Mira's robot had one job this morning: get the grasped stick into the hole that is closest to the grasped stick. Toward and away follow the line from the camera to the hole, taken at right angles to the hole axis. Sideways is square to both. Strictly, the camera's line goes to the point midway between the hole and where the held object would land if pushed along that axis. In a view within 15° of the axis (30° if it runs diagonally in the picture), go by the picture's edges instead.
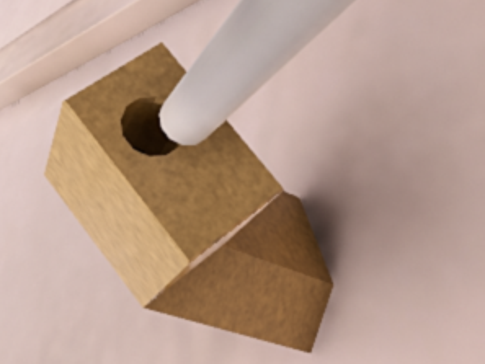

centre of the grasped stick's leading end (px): [184, 120]
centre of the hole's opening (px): [152, 126]
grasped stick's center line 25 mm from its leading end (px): [261, 36]
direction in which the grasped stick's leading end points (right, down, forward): [-0.32, 0.42, 0.85]
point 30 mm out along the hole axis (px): [209, 20]
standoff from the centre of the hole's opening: 3.3 mm
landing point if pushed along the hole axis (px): [179, 129]
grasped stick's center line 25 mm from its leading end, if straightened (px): [238, 33]

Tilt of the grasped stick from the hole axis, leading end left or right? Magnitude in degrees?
left, 6°

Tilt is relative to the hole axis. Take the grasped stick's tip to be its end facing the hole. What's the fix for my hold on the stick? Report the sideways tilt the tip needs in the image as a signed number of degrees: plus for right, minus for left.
6°

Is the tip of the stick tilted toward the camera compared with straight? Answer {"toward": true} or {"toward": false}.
{"toward": true}

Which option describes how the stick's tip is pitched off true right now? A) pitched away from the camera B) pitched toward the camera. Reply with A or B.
B
